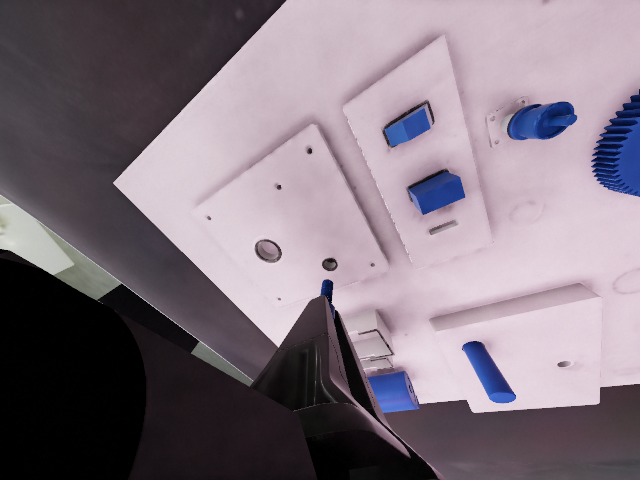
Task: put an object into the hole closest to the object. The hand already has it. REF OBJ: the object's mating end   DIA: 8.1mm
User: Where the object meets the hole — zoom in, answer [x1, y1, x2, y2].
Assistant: [290, 230, 390, 330]
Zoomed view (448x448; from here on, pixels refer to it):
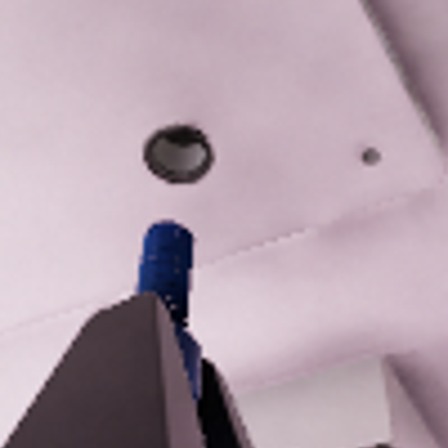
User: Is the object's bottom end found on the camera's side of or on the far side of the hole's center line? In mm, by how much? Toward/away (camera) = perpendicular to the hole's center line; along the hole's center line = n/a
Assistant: far side, 3.7 mm
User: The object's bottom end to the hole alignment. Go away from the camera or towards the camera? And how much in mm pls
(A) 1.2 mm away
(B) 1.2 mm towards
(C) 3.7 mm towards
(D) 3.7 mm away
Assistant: C
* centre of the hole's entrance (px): (178,154)
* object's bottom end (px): (169,237)
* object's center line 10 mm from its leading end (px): (163,288)
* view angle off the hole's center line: 37 deg
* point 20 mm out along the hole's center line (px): (167,232)
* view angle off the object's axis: 48 deg
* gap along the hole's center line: 16.8 mm
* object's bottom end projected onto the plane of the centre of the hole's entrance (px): (178,172)
